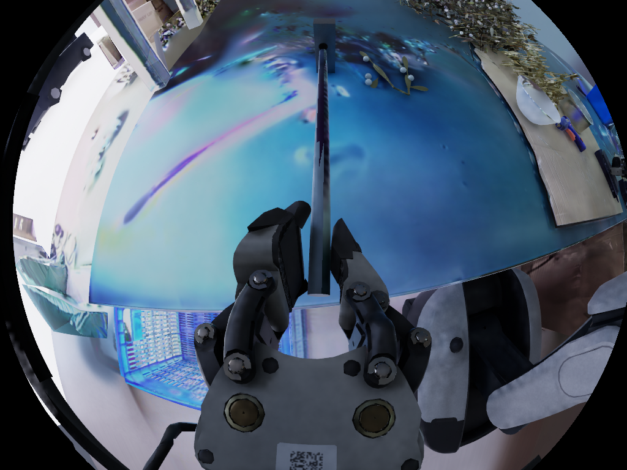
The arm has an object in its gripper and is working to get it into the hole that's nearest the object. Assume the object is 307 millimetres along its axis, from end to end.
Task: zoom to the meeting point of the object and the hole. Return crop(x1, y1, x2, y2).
crop(270, 0, 370, 100)
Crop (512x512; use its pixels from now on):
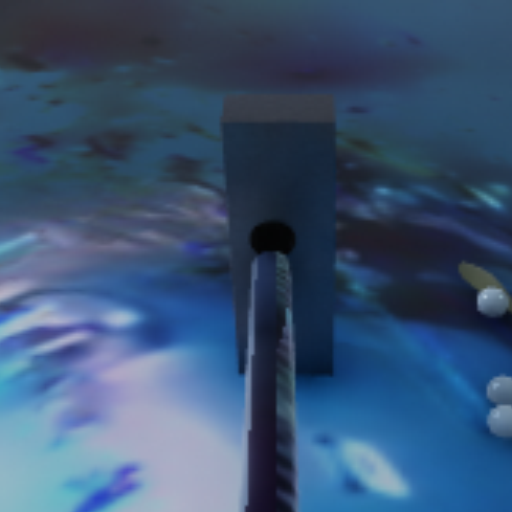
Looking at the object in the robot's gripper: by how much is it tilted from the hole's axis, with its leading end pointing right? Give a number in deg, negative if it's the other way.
-1
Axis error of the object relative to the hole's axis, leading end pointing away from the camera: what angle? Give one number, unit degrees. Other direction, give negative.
10
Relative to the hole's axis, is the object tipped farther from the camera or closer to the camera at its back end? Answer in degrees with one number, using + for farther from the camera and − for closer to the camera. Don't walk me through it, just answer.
-10
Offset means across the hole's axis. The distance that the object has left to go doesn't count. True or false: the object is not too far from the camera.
False
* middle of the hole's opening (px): x=272, y=239
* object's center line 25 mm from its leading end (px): x=271, y=296
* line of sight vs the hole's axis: 28°
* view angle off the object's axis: 19°
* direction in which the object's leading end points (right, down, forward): [0.03, -0.92, 0.40]
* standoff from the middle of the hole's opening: 4 mm
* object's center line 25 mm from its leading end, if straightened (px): x=268, y=310
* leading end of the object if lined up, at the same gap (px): x=272, y=245
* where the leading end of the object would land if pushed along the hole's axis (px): x=271, y=261
